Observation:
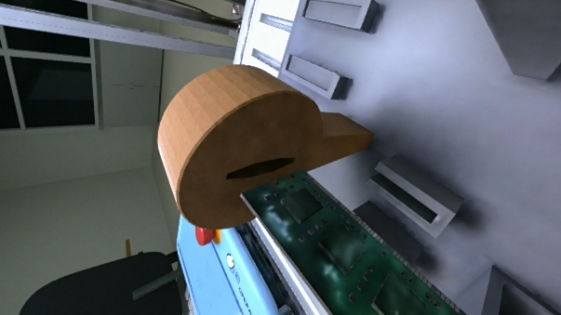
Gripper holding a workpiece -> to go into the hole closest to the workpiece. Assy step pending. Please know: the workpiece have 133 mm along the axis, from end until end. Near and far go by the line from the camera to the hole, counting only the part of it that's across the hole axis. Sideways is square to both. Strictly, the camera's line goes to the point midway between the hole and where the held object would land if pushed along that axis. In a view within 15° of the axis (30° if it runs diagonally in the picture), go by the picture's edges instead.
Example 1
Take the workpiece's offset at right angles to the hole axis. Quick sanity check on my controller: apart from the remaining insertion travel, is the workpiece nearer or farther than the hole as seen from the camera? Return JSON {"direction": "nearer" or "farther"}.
{"direction": "nearer"}
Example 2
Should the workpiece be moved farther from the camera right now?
Yes
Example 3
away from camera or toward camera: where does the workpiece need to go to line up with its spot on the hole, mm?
away from camera, 3.3 mm
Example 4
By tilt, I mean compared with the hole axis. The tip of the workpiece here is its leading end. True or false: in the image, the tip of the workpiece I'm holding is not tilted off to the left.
False
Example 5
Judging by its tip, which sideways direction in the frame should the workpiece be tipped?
Right
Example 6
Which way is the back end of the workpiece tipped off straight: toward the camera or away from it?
The back end is tipped away from the camera.
